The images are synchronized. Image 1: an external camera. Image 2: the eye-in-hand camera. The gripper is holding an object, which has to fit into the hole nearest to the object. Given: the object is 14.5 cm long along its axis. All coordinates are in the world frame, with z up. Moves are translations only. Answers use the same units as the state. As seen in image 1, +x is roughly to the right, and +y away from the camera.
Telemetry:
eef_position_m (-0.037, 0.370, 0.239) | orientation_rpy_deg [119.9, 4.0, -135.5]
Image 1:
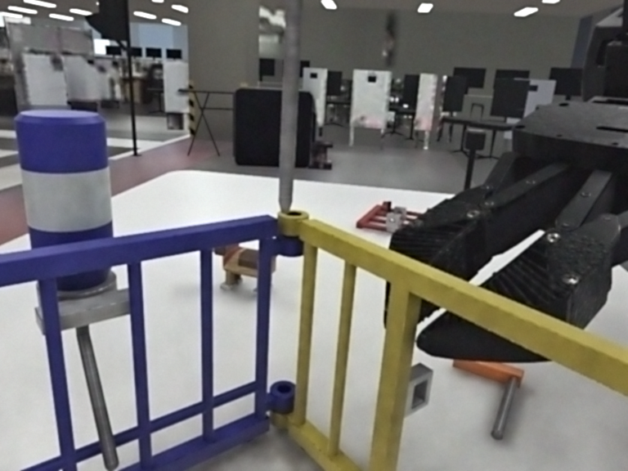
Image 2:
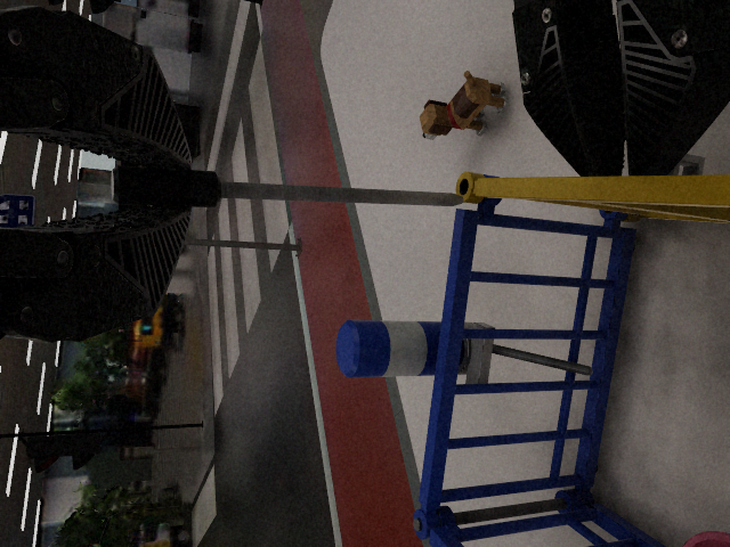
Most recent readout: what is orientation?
[119.9, 4.0, -135.5]
